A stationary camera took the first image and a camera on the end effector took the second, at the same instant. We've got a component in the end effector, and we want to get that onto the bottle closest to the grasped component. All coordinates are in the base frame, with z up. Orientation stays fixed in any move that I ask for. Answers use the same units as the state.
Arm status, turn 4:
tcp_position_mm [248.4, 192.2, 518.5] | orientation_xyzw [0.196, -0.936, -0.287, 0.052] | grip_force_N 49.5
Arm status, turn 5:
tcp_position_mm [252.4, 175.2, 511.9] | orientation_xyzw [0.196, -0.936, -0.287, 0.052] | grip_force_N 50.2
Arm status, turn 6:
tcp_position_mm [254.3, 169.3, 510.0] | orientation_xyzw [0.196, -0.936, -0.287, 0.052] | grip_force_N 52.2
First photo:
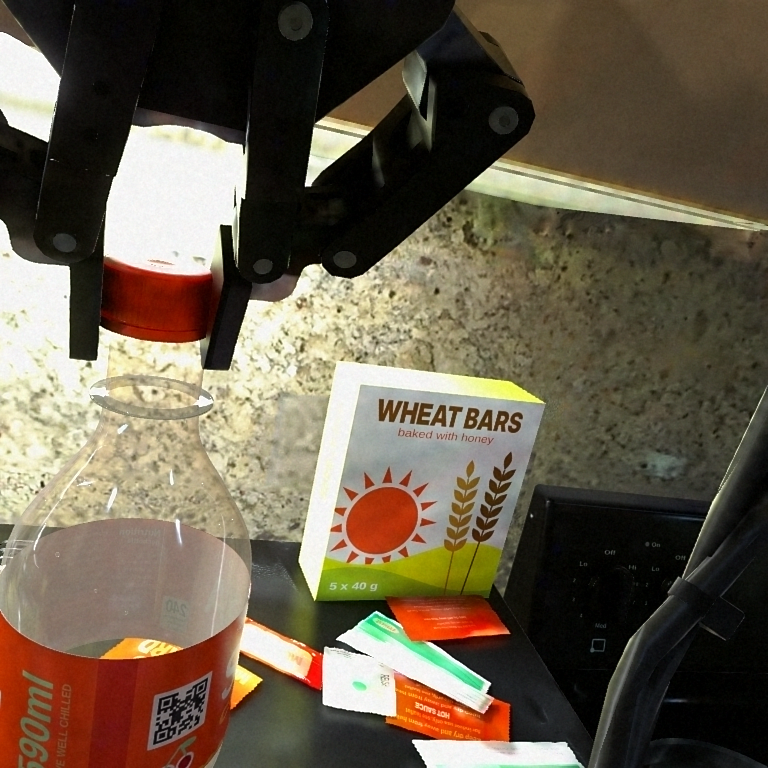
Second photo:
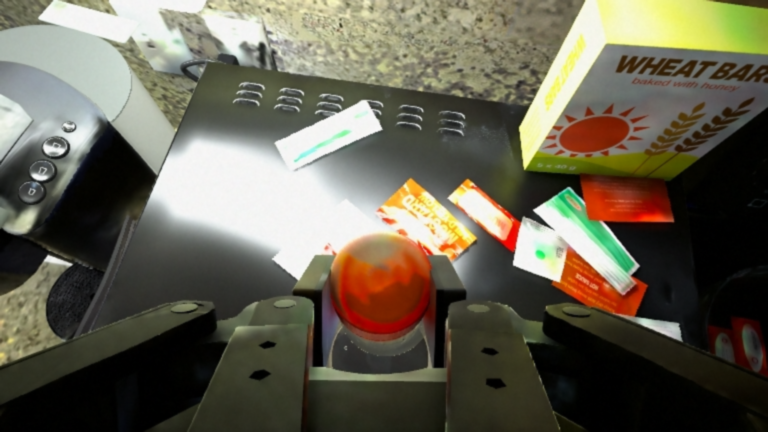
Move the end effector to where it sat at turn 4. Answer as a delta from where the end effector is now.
[-5.9, 22.9, 8.5]

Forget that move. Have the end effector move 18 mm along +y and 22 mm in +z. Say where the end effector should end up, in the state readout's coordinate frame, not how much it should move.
[254.3, 187.3, 532.0]

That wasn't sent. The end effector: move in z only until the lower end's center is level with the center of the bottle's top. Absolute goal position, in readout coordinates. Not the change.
[254.3, 169.3, 490.7]

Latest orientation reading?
[0.196, -0.936, -0.287, 0.052]
